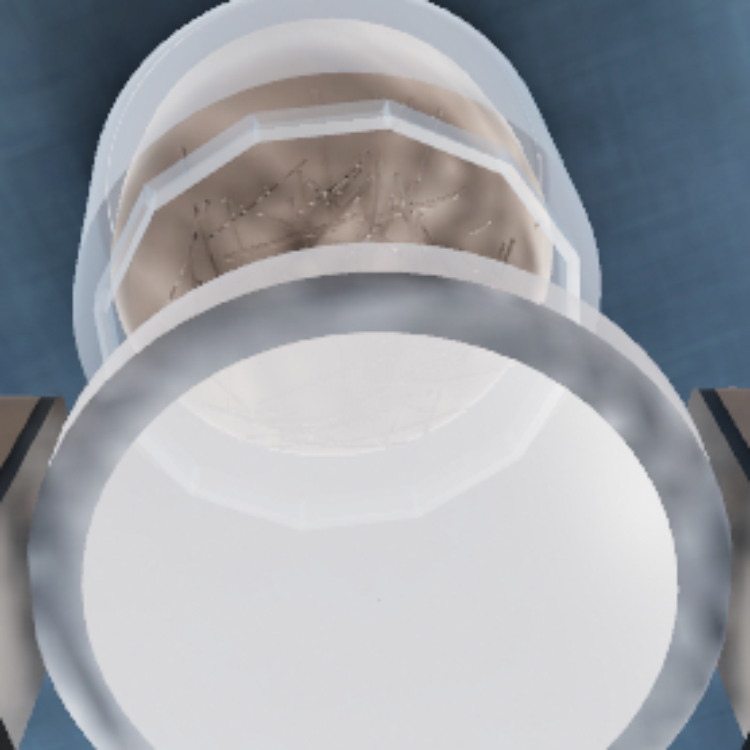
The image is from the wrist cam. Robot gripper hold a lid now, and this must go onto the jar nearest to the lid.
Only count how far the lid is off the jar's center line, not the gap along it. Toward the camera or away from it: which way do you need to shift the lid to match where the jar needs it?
Away
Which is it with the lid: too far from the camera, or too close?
Too close to the camera, 0.6 mm.
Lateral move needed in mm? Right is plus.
-0.6 mm
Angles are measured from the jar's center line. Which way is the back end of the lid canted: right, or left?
It's canted left.
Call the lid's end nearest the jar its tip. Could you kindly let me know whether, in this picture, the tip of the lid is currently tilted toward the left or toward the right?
The tip is tilted toward the right.
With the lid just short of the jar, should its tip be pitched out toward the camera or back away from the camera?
Out toward the camera
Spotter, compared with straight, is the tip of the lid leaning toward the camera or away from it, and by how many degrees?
Away from the camera, 8°
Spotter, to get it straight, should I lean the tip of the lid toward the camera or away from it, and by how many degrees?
Toward the camera, 8°
